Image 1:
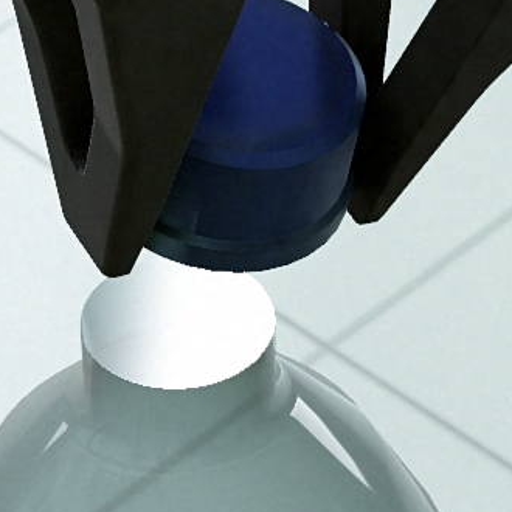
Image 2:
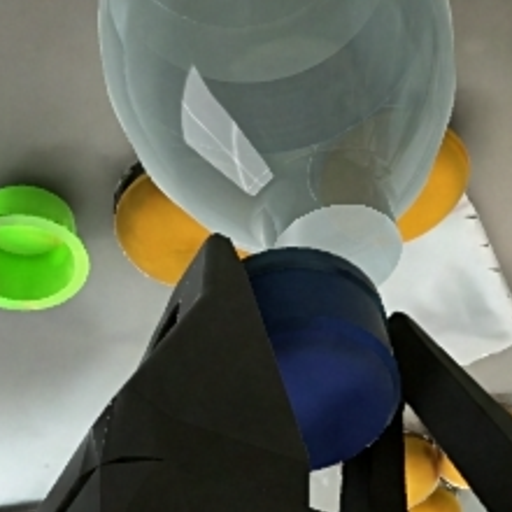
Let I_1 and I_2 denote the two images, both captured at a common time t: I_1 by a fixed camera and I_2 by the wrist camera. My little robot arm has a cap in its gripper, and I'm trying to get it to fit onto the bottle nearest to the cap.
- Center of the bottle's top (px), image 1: (177, 321)
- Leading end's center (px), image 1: (218, 175)
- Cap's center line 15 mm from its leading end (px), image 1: (235, 95)
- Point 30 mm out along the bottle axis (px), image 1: (171, 152)
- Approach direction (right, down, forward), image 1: [-0.03, 0.73, 0.68]
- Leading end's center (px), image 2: (288, 331)
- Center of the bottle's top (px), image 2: (336, 256)
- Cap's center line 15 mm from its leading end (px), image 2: (297, 385)
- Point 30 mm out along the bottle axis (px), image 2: (369, 375)
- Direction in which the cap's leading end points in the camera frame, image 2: [-0.14, -0.56, 0.82]
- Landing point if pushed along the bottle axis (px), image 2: (275, 268)
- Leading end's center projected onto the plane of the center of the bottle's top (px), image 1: (220, 266)
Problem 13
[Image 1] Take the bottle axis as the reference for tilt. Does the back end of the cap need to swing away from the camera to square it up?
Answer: Yes
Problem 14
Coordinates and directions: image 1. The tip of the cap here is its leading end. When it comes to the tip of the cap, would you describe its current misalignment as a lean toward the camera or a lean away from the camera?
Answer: Away
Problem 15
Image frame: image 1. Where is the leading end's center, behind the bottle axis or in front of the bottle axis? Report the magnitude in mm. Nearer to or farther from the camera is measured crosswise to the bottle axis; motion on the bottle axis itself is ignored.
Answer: 10 mm behind
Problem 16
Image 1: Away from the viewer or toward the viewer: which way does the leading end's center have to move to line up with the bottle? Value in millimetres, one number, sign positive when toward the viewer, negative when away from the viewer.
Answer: 10
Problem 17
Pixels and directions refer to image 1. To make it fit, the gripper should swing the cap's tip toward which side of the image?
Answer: Right
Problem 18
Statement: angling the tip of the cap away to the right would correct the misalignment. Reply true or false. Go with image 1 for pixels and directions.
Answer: true
